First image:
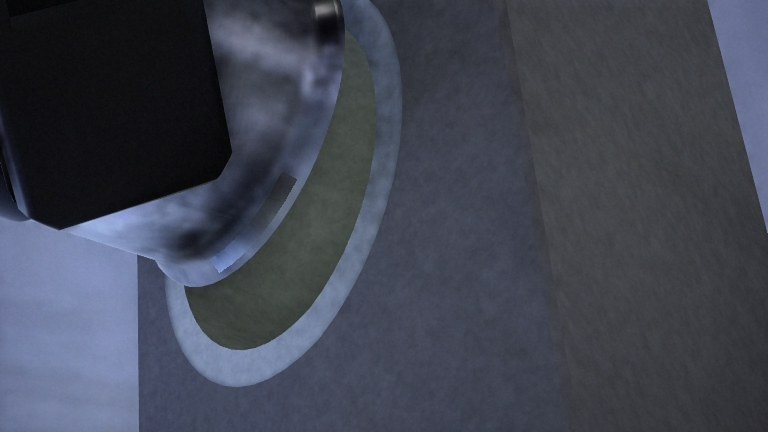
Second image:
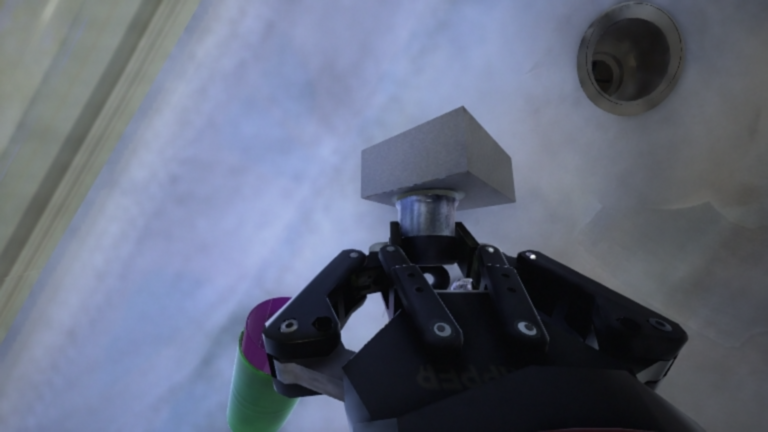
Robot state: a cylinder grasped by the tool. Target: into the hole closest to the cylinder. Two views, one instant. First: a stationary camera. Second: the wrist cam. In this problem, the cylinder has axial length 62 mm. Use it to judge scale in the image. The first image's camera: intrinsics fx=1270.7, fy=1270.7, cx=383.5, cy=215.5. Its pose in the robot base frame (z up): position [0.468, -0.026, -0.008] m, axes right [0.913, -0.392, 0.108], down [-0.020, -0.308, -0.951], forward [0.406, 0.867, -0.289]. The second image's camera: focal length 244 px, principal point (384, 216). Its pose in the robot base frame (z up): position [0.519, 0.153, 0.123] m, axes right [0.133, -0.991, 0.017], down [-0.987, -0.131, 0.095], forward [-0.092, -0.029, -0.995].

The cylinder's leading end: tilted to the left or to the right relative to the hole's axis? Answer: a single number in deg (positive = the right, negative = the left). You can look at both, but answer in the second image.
1

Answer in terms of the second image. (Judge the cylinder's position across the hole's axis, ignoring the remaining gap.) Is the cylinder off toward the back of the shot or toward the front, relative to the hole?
Toward the front

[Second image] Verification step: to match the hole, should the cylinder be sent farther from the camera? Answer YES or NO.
YES

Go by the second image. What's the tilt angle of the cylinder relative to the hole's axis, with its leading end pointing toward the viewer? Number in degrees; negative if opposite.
-4
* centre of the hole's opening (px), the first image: (268, 182)
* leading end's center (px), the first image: (242, 124)
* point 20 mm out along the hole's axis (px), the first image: (124, 144)
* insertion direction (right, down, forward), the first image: [0.79, 0.21, 0.58]
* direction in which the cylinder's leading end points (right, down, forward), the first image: [0.79, 0.27, 0.56]
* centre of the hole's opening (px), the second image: (426, 198)
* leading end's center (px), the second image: (426, 203)
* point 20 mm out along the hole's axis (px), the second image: (427, 225)
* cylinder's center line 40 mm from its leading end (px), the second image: (427, 262)
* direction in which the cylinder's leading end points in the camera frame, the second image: [0.03, -0.97, 0.24]
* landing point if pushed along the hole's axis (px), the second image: (426, 196)
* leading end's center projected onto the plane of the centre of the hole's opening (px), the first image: (278, 135)

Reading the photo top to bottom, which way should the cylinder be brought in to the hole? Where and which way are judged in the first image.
Toward the bottom

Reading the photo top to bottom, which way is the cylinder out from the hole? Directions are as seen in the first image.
Toward the top

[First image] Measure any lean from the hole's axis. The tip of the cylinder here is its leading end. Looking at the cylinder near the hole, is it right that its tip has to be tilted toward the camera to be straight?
No

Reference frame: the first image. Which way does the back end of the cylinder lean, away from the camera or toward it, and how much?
Away from the camera, 2 degrees.
